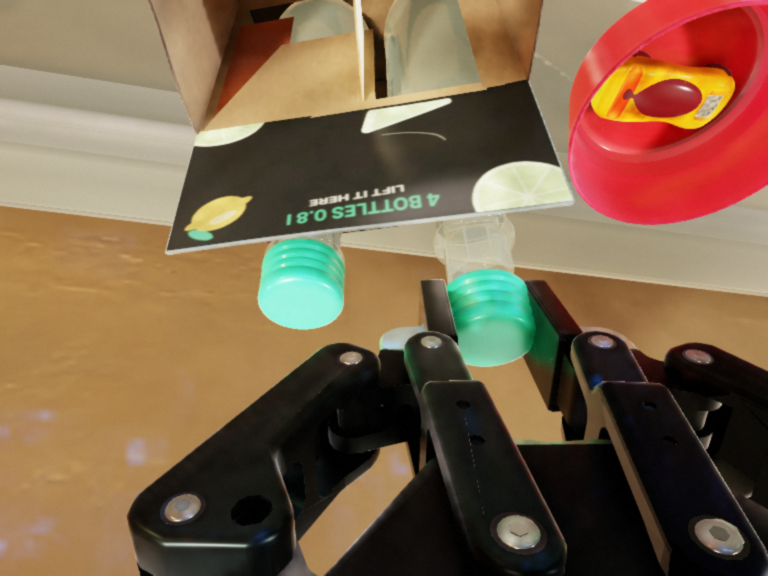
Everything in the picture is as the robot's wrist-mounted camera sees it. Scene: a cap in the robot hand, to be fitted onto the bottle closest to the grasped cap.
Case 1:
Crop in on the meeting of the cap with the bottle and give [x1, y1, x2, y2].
[400, 180, 570, 350]
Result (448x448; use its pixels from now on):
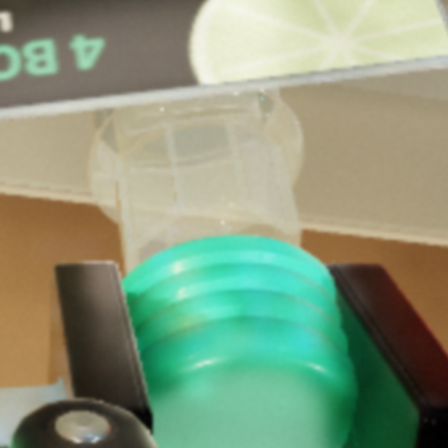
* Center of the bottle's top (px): (212, 262)
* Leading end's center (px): (219, 307)
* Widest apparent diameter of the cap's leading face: 235 px
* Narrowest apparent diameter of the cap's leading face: 146 px
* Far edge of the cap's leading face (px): (231, 375)
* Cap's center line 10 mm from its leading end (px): (231, 379)
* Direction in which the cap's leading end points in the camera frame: [-0.01, -0.76, 0.65]
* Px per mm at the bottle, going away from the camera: 5.8
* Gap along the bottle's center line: 3.8 mm
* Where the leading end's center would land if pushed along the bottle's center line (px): (214, 281)
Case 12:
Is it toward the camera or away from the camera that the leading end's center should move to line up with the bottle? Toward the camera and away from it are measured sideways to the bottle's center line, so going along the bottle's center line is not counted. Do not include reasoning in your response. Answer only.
Toward
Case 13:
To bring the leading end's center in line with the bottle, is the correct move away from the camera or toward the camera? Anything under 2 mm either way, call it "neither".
Toward
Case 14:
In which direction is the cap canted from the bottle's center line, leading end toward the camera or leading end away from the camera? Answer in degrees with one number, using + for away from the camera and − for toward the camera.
0.6
